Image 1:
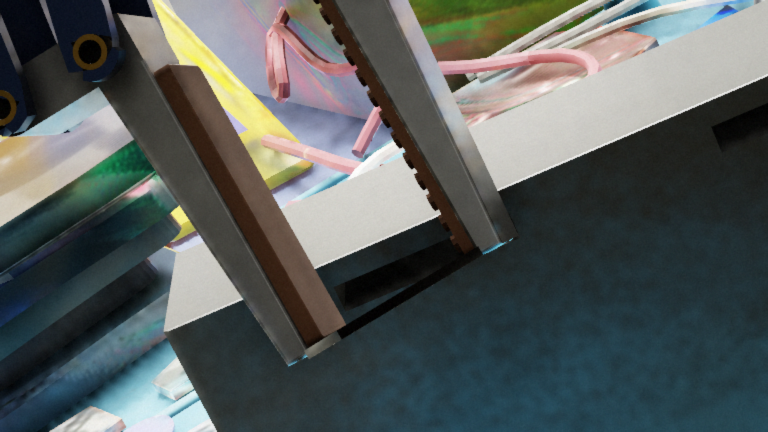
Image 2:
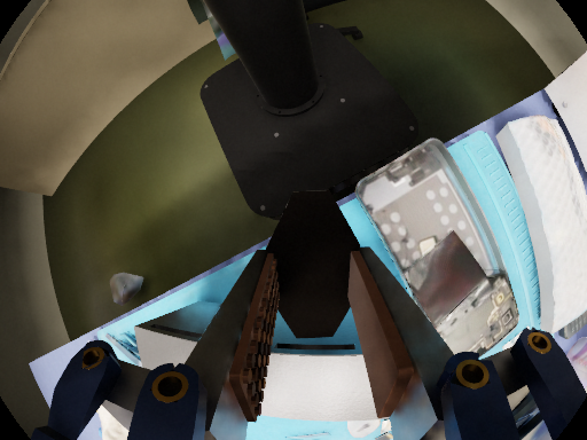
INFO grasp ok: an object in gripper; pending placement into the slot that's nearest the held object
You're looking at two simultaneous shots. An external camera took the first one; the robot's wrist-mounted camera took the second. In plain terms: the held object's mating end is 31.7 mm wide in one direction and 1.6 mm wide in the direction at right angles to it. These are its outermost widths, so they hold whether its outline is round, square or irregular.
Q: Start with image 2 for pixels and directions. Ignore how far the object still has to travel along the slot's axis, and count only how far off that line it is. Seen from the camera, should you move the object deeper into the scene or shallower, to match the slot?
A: Shallower
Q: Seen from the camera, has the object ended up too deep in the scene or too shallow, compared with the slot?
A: Too deep
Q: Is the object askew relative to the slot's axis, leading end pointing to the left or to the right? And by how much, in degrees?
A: 1° left
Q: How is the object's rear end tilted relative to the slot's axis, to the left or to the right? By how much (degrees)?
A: 1° right
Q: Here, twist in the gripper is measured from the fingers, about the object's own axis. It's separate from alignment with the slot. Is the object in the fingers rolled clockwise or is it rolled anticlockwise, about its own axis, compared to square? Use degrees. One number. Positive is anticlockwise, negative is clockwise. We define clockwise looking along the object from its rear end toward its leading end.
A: +1
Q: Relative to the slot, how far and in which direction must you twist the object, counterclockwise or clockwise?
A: Twist it 9° clockwise.
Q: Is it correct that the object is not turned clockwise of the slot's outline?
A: Yes
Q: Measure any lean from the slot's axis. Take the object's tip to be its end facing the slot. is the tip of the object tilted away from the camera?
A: yes
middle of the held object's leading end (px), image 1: x=432, y=280
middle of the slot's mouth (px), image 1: x=426, y=262
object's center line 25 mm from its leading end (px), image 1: x=410, y=292
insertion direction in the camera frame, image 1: [-0.03, -0.36, 0.93]
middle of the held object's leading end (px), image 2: x=314, y=336
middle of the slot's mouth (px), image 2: x=314, y=347
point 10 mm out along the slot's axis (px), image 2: x=314, y=327
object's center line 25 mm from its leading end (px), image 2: x=314, y=291
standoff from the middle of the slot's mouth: 5 mm
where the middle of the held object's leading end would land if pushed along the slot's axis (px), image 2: x=314, y=345
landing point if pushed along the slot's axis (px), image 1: x=430, y=270
